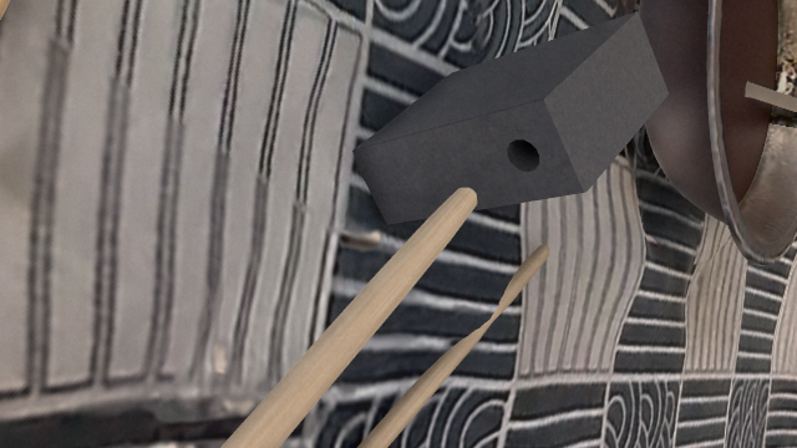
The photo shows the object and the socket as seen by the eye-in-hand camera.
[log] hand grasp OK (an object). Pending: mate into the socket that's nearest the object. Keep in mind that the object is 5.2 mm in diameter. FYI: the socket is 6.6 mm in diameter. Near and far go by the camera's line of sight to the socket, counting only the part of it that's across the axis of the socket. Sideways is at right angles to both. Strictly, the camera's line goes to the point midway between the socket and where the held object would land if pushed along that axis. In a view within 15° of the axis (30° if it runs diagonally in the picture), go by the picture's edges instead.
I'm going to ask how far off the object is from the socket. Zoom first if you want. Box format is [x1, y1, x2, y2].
[380, 110, 600, 330]
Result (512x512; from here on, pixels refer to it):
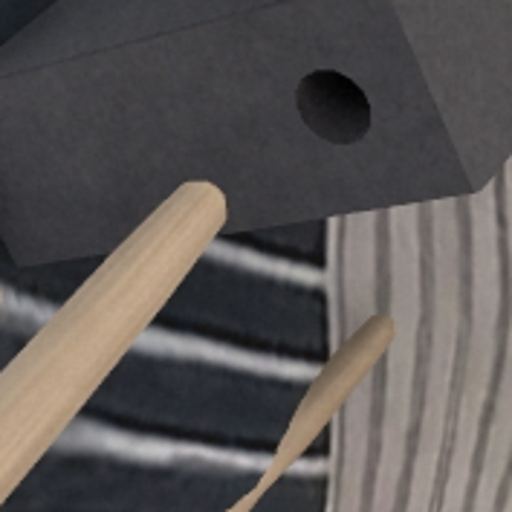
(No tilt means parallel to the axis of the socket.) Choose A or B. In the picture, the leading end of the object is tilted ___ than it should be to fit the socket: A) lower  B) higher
B
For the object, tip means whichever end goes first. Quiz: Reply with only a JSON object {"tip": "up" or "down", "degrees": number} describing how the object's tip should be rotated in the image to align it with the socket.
{"tip": "down", "degrees": 3.4}
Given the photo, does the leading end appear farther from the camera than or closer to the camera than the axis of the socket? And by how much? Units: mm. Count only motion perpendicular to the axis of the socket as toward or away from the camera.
3.3 mm closer
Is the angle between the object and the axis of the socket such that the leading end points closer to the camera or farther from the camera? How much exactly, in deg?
0.1° farther
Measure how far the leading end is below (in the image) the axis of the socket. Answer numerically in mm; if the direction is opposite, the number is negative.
-1.7
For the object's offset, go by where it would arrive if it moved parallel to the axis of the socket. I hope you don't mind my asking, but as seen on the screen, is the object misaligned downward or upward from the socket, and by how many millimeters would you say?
Upward, 1.7 mm
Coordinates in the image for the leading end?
(207, 198)
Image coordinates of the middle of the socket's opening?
(333, 107)
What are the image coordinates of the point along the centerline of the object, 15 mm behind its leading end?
(99, 323)
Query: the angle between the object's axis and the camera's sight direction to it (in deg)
45.1
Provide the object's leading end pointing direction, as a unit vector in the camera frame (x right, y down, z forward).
[0.52, -0.56, 0.64]
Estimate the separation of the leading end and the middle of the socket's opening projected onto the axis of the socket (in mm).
19.9
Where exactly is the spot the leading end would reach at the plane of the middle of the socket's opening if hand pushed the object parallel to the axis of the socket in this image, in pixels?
(340, 68)
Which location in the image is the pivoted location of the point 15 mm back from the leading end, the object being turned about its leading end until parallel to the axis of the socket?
(89, 313)
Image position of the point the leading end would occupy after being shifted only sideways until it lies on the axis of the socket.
(201, 238)
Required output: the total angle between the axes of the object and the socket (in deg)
3.4
